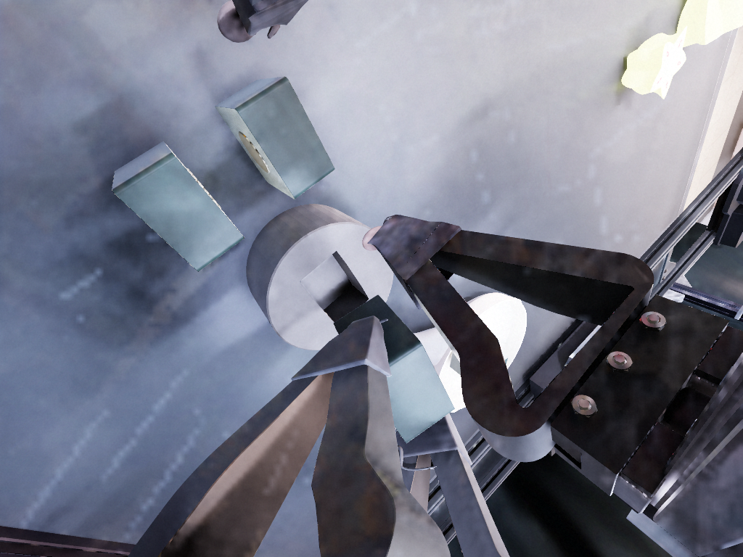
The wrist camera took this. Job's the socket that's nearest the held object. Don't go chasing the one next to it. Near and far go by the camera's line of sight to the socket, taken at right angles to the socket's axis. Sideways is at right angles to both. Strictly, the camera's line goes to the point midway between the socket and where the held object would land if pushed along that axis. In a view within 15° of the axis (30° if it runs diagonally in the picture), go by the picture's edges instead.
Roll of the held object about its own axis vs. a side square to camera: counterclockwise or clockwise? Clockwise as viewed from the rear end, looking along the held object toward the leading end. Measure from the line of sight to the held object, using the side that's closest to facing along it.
Clockwise

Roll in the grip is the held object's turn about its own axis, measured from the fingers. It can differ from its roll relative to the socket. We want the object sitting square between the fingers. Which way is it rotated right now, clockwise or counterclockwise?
Right now it's rotated clockwise, by 7°.

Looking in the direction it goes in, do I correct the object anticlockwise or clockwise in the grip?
anticlockwise

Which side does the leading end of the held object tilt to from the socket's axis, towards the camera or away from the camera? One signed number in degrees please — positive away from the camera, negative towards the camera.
12

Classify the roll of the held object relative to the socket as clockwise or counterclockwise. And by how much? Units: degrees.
5° clockwise

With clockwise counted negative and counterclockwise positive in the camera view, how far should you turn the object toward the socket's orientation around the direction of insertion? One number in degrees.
+5°
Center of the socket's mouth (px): (337, 291)
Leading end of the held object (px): (373, 338)
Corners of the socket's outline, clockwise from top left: (298, 282), (337, 250), (369, 298), (337, 327)
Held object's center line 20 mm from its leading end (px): (393, 366)
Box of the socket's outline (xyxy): [298, 250, 369, 327]
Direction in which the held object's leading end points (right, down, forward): [-0.35, -0.36, 0.86]
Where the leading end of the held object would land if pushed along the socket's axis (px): (333, 298)
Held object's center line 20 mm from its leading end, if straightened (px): (402, 367)
